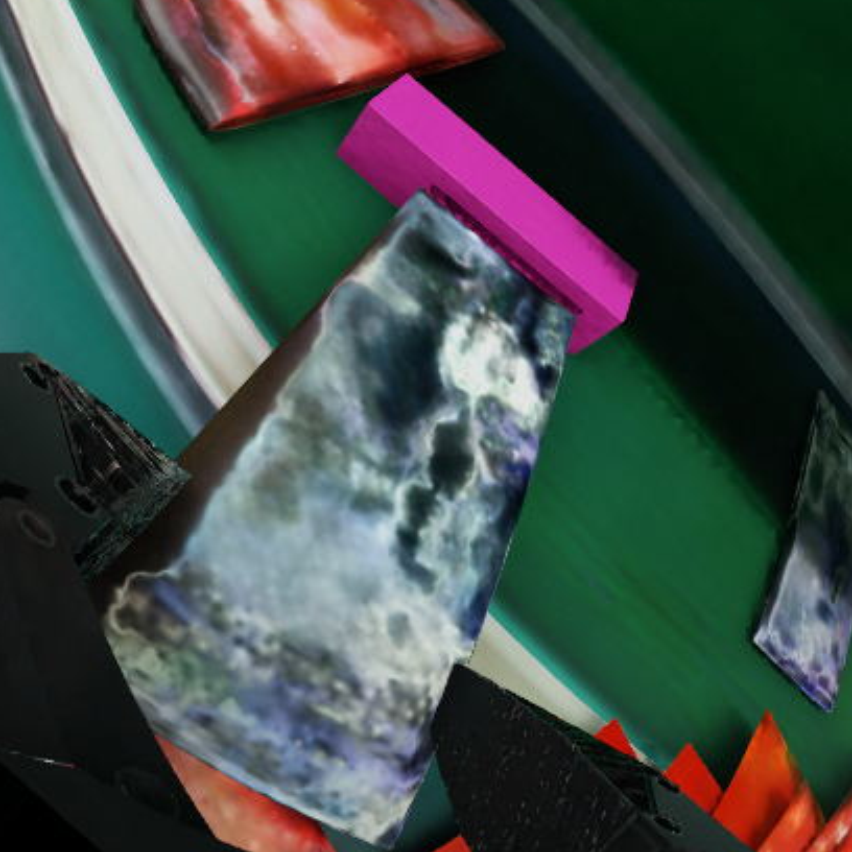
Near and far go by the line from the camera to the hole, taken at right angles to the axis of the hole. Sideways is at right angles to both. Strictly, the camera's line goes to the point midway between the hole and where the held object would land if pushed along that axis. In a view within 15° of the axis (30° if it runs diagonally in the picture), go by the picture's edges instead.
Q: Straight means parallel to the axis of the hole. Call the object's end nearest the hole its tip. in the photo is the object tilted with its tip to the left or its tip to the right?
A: left

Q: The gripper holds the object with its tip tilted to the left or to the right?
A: The tip is tilted to the left.

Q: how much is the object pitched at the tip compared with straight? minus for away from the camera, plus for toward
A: -9°

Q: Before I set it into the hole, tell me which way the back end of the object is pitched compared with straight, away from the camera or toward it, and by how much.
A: Toward the camera by 9°

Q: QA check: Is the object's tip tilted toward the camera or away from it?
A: The tip is tilted 9° away from the camera.

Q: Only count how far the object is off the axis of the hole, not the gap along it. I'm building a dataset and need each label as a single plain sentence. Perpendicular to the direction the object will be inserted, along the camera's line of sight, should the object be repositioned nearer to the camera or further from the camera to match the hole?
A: It should be repositioned further from the camera.

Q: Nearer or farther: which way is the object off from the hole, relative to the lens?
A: Nearer
